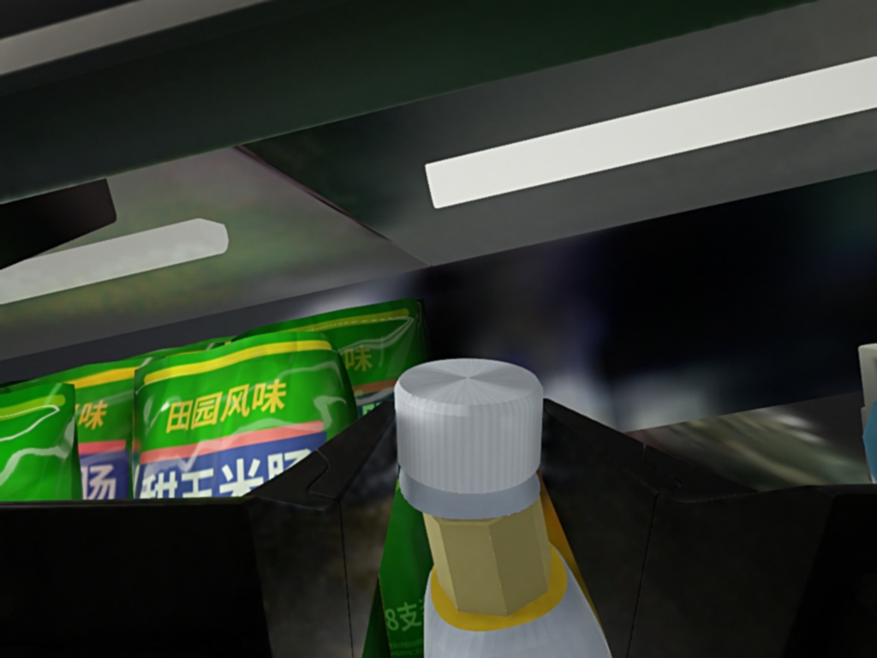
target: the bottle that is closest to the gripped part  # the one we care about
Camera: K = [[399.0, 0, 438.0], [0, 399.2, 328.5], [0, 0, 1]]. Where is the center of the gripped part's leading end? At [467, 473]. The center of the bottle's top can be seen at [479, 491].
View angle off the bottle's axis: 62°
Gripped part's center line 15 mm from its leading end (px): [467, 420]
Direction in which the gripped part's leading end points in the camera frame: [0.01, 0.98, 0.21]
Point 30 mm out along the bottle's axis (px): [456, 382]

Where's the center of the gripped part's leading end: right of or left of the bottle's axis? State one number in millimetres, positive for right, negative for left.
-2

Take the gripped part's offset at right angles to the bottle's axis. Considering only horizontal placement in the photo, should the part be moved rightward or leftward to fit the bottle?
It should be moved rightward.

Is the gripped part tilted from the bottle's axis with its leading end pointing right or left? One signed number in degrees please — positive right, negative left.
-11

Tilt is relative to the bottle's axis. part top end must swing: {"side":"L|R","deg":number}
{"side":"L","deg":11}
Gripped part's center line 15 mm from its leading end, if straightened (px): [456, 418]

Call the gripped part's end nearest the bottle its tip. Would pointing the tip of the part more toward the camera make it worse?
No

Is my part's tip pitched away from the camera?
Yes.
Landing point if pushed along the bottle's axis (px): [472, 493]
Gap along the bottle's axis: 6 mm
